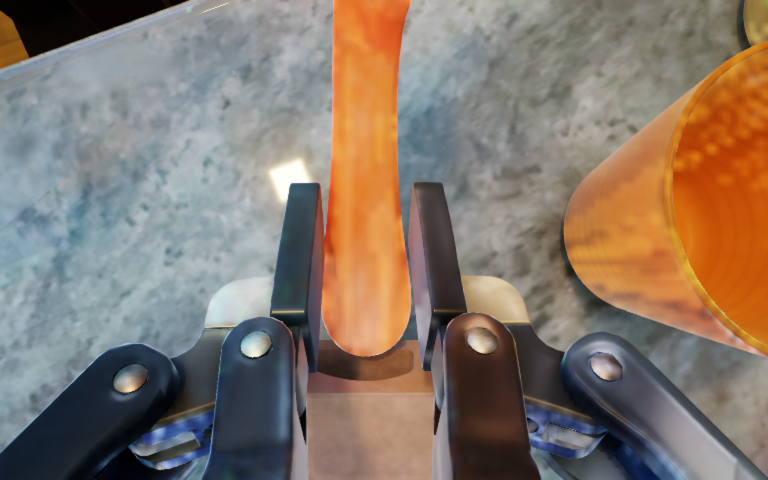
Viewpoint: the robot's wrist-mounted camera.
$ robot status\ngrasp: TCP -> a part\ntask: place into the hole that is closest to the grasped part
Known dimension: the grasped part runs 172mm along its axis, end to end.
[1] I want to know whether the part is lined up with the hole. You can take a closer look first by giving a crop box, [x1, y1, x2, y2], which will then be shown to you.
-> [190, 30, 600, 440]
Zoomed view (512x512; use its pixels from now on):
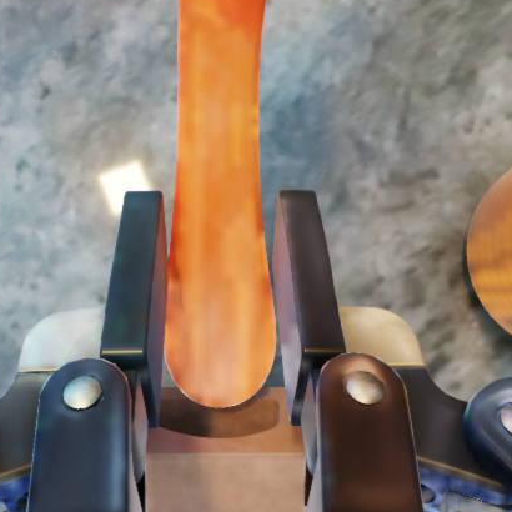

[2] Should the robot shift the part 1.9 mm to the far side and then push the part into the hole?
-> No. That move goes the wrong way. Swing the part's tail end 9° to the far side, pivoting on its leading end. Move the part 1.9 mm to the near side. Then guide it straight in.

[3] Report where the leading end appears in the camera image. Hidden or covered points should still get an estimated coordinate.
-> (218, 397)

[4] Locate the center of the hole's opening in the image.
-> (216, 417)

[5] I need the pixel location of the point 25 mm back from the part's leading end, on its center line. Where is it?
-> (220, 314)

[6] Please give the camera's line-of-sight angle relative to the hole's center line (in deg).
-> 49

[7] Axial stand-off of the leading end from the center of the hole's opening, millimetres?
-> 4.4 mm

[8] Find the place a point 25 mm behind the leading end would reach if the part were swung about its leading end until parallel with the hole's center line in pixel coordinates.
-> (220, 303)

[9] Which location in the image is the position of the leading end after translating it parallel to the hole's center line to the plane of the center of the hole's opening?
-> (217, 412)
